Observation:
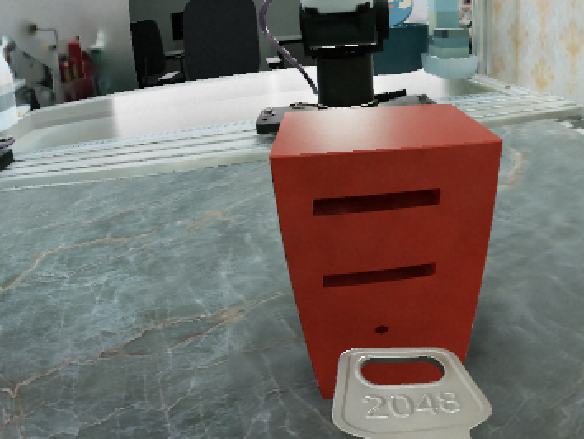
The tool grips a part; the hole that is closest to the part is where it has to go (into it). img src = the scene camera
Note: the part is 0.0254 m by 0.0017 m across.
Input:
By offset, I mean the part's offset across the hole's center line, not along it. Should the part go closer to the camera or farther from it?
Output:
Farther

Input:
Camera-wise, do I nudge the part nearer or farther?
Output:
farther

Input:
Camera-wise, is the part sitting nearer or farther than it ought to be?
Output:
nearer

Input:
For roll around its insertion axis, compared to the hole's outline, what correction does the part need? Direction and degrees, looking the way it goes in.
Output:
Counterclockwise 12°

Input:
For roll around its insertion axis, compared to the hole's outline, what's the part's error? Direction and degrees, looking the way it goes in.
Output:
Clockwise 12°

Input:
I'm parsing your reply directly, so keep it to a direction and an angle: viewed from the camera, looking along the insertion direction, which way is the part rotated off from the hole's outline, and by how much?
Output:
clockwise 12°

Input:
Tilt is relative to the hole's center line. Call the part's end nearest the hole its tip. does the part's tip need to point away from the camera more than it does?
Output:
no
